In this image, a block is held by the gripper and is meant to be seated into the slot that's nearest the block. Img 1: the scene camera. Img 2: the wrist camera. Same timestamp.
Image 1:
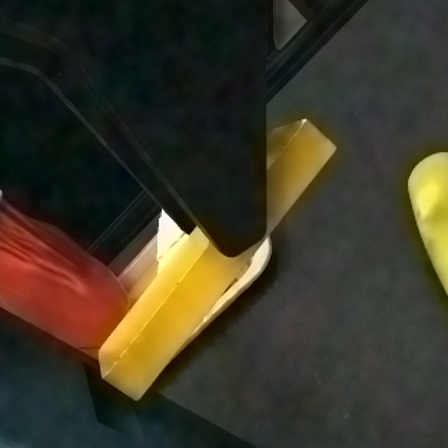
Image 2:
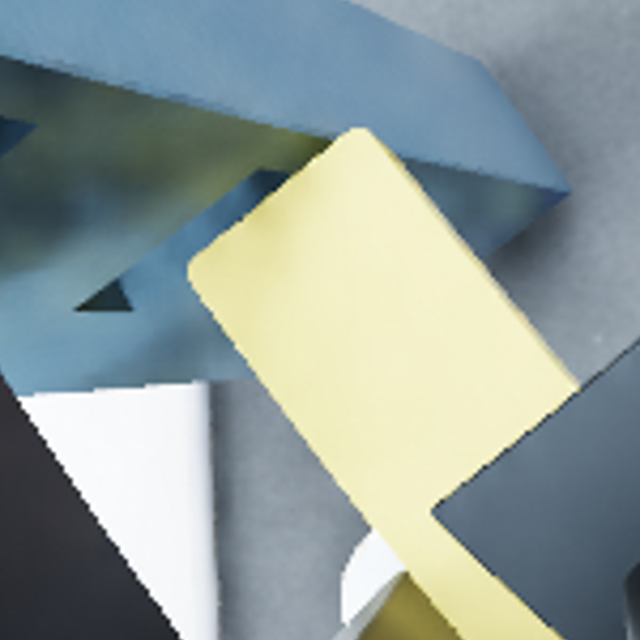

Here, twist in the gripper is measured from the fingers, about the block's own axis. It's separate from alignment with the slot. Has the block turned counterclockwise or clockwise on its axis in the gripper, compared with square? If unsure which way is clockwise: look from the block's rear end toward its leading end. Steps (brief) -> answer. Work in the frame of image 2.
Across its leading end, its midline runs from [195, 268] to [370, 129]
Square in the fingers, that would run from [202, 269] to [365, 127]
So it's rolled about 9° clockwise
=> clockwise
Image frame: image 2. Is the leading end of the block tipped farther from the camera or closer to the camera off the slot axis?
closer
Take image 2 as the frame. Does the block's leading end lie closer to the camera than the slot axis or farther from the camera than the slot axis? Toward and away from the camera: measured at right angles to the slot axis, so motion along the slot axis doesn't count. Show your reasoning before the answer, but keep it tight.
Image 2: leading end at [282, 200], slot at [192, 245]
Image 1: leading end at [115, 376], slot at [112, 400]
Let g be the gap along the axis, d the offset away from image 2's camera, and s the offset to the right in image 2
s ≈ 10.9 mm
In image 2 it looks 0.5 mm out along the axis: 0.95 g + 0.3 d - 0.01 s = 0.5
In image 1 it looks -3.2 mm across the axis (right is positive): 1.0 d - 0.05 s = -3.2
Solving: g = 1.5 mm, d = -2.7 mm
=> closer
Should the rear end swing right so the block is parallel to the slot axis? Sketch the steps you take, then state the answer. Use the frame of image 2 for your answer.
Leading end at [282, 200]
30 mm back along its center line: [453, 420]
If it were straight, that would be at [431, 434]
The difference has a component of 26.1 px right
At about 9.77 px/mm, that's 26.1 / 9.77 = 2.7 mm
Its rear end leans asin(2.7 / 30) = 5° that way, so its leading end points left
=> no
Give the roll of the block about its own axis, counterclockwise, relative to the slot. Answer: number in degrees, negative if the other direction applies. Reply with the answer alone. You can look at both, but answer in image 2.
-11
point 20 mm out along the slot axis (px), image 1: [164, 331]
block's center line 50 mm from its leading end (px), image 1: [240, 216]
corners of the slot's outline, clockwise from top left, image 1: [82, 360], [124, 383], [147, 446], [97, 421]
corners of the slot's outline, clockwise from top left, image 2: [71, 311], [259, 167], [313, 177], [134, 312]
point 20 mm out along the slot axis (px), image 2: [284, 400]
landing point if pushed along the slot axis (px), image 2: [275, 189]
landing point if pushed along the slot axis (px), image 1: [111, 381]
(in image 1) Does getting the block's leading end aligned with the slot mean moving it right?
yes
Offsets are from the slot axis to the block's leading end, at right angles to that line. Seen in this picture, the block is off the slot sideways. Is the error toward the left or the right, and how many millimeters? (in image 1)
Toward the left, 3.0 mm
